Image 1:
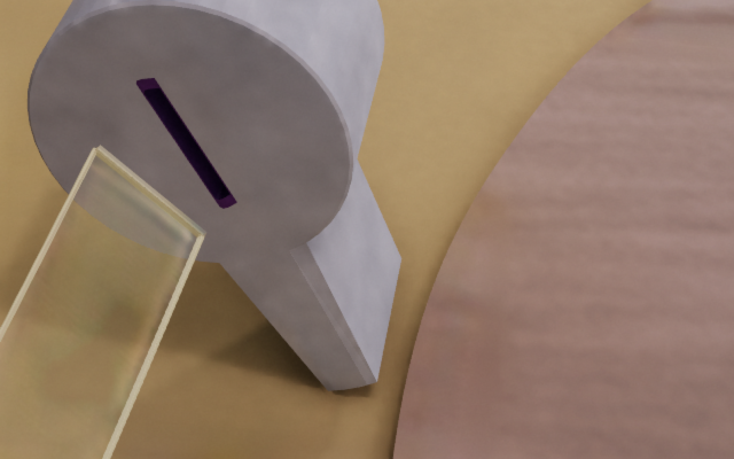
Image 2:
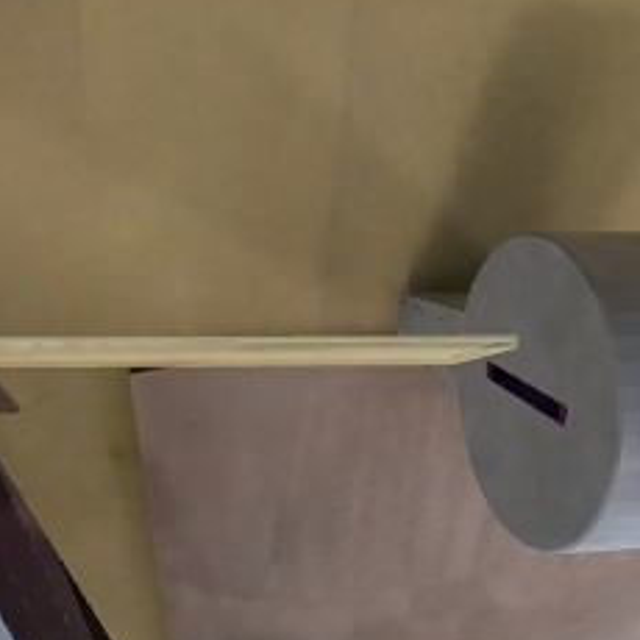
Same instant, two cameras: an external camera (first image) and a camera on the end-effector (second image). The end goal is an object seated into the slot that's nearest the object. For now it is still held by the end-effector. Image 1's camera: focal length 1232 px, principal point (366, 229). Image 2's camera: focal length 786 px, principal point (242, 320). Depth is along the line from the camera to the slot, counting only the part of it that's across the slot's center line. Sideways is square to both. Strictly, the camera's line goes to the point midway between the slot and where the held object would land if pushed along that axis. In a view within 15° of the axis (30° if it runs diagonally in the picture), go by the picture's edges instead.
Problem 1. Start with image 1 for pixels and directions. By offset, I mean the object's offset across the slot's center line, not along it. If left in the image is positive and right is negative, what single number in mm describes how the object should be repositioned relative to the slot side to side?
-3 mm
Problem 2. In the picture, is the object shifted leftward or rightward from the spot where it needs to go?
It's shifted leftward.
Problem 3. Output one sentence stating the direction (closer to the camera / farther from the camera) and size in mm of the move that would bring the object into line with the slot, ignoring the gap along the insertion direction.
Move it 8 mm closer to the camera.
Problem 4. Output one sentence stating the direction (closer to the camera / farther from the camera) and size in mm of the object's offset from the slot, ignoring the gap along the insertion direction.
The object is 8 mm farther from the camera.
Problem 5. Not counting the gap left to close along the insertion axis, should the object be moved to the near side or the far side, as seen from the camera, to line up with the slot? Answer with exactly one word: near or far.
near
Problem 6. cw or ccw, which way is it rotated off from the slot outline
ccw
